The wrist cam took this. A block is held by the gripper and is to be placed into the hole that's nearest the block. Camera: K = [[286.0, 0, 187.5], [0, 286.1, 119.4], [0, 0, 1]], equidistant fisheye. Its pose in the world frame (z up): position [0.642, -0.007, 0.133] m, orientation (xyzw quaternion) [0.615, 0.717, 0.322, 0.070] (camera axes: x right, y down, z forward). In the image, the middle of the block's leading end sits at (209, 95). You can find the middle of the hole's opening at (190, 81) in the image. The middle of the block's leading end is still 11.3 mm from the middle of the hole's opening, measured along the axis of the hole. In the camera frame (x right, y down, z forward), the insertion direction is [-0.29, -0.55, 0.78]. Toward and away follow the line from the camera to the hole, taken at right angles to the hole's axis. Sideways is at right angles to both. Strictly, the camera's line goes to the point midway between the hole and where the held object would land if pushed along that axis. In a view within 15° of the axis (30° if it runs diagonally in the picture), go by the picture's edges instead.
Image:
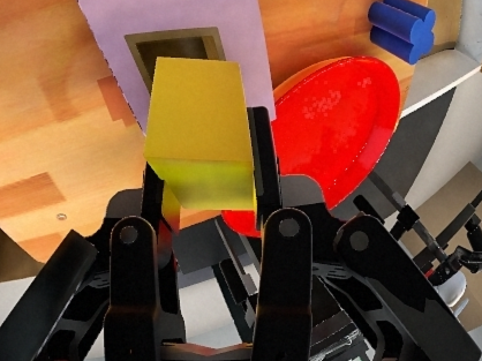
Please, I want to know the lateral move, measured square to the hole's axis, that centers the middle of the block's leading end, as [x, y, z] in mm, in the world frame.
[-0.3, -4.6, 0.0]

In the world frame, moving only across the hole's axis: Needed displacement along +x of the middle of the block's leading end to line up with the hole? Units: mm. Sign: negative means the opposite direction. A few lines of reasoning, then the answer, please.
Move right ≈ -3.0 mm, along [-0.72, 0.69, 0.00]
Move farther from the camera ≈ -3.5 mm, along [0.69, 0.72, 0.00]
x: -3.0 × -0.72 + -3.5 × 0.69 = -0.3 mm
Answer: -0.3

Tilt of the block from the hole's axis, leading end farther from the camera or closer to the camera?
Closer

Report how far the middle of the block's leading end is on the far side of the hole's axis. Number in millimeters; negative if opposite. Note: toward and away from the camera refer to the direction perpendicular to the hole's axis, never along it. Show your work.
Leading end at (209, 95), hole at (190, 81)
Gap along the axis ≈ 11.3 mm
Pushed straight in, it lands at (199, 82)
Its miss has a component of 7.1 px farther from the camera
Scale that way ≈ 2.01 px/mm
Offset = 7.1 / 2.01 = 3.5 mm
Answer: 3.5

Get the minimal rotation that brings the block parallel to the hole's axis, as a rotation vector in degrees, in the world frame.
[-13, -21, 0]

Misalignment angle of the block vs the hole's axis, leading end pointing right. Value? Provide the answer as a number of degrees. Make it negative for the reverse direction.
24

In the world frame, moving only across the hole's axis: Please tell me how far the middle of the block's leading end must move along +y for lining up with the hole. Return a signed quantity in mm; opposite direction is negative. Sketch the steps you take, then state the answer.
Move right ≈ -3.0 mm, along [-0.72, 0.69, 0.00]
Move farther from the camera ≈ -3.5 mm, along [0.69, 0.72, 0.00]
y: -3.0 × 0.69 + -3.5 × 0.72 = -4.6 mm
Answer: -4.6

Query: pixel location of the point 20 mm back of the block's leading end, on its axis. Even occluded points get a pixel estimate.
(211, 138)

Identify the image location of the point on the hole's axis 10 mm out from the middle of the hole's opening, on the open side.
(197, 92)

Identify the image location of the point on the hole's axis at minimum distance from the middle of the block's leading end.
(198, 94)
